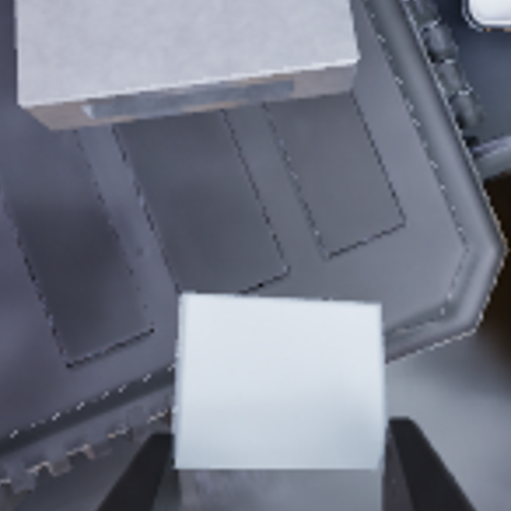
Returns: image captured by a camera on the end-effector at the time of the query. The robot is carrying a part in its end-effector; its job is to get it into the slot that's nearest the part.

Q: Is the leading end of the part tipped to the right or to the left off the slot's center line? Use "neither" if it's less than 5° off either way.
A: Right
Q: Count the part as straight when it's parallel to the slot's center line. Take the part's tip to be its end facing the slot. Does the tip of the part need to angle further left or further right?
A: Further left
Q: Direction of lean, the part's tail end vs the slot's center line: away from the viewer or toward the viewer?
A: Toward
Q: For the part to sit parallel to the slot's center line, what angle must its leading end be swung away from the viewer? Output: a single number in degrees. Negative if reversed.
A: -9
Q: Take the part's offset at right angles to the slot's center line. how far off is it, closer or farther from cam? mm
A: closer, 2.7 mm
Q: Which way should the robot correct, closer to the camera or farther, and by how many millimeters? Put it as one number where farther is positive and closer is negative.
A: +2.7 mm
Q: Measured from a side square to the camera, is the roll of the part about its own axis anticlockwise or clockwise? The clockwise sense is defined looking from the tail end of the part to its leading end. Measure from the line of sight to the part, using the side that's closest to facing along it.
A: Clockwise
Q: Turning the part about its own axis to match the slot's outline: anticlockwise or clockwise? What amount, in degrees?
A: Anticlockwise, 16°
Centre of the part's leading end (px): (282, 300)
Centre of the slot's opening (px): (191, 99)
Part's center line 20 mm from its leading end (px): (282, 465)
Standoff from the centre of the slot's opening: 30.7 mm
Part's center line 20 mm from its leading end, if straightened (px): (303, 461)
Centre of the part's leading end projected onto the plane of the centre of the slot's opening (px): (254, 86)
